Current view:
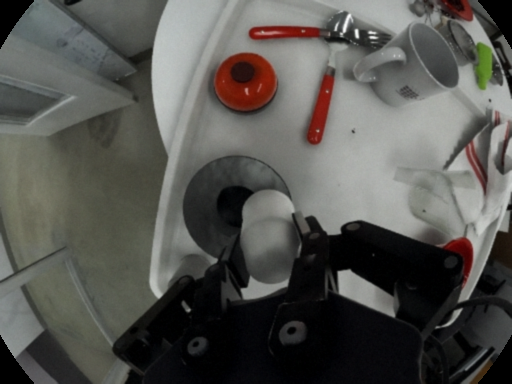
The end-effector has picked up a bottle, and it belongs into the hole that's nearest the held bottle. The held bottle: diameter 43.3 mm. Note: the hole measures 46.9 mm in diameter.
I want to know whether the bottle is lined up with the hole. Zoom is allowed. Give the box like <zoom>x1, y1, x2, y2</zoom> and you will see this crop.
<zoom>160, 150, 340, 330</zoom>
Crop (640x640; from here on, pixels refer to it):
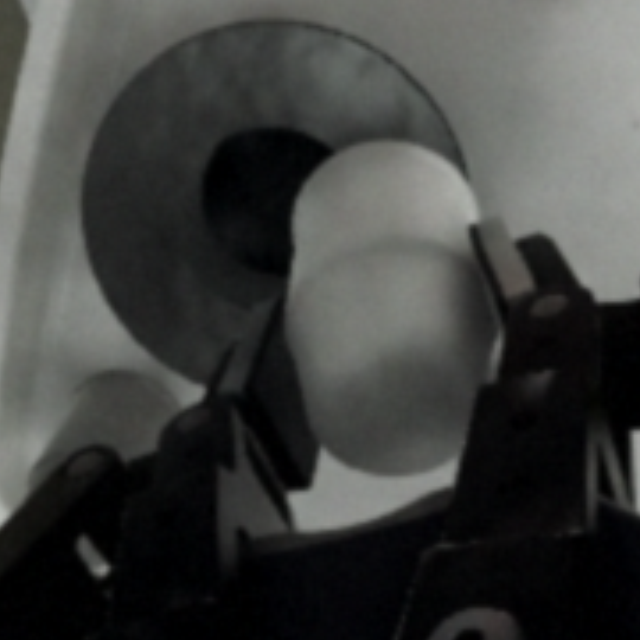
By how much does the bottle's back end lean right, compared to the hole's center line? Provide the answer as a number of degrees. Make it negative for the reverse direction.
-1.3
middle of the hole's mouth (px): (271, 223)
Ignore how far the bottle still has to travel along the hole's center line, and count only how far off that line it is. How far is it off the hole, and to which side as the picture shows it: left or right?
27 mm to the right
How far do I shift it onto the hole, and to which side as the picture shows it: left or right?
27 mm to the left
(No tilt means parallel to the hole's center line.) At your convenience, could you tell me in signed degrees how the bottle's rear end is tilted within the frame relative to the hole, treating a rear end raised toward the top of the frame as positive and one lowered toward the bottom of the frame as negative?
-11.2°
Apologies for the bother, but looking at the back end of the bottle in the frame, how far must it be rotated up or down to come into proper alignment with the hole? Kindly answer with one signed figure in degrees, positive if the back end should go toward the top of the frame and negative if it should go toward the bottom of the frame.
+11.2°
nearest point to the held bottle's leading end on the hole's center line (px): (269, 228)
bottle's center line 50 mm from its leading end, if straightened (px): (401, 299)
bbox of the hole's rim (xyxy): [176, 127, 368, 313]
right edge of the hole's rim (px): (368, 224)
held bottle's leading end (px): (385, 226)
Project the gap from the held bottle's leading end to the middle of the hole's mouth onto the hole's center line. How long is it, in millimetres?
Hard to tell from this far: about 0 to 19 mm. A closer look would help.
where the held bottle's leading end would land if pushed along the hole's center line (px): (384, 221)
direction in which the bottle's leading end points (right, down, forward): [0.03, -0.33, 0.94]
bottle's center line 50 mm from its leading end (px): (393, 350)
